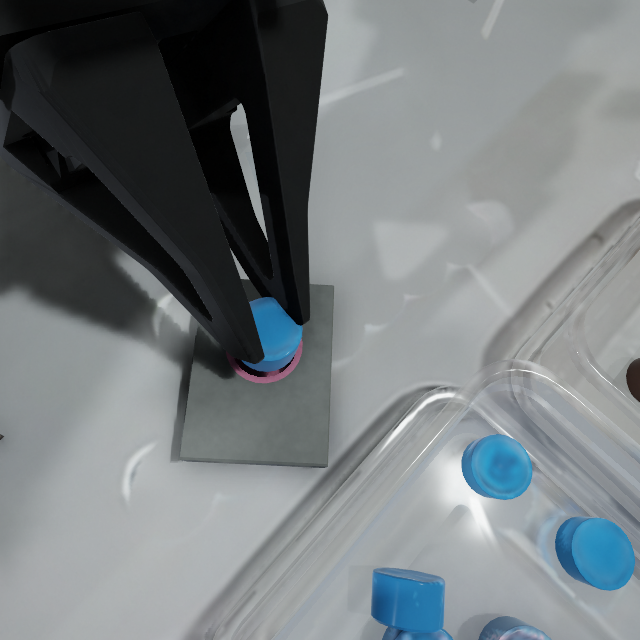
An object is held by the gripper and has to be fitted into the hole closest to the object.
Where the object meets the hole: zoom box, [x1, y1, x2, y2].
[190, 310, 340, 460]
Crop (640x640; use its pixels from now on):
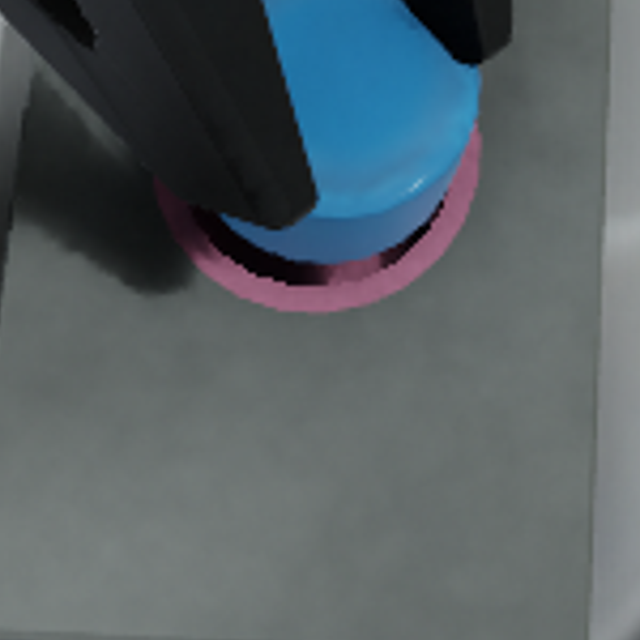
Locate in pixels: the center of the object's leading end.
(324, 138)
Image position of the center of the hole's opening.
(316, 150)
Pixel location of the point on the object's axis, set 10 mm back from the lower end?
(333, 84)
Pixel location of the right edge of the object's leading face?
(456, 128)
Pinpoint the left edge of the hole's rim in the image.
(176, 166)
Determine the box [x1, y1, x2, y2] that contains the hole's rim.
[176, 20, 455, 286]
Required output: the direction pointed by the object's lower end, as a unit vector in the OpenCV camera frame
[-0.17, 0.40, 0.90]
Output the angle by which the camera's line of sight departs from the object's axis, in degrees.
21 degrees
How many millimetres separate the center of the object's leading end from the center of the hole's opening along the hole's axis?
2.8 mm
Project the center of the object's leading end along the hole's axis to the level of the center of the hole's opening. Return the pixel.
(325, 149)
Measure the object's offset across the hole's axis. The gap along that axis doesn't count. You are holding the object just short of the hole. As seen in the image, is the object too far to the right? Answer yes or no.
Yes
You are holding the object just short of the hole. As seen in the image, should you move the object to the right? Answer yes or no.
No
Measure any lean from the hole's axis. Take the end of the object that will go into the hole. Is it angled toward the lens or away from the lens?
Toward the lens
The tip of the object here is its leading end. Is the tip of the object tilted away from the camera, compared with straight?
No
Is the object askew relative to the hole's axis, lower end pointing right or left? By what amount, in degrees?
left, 6 degrees
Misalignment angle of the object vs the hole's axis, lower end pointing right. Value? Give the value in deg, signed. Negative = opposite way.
-6
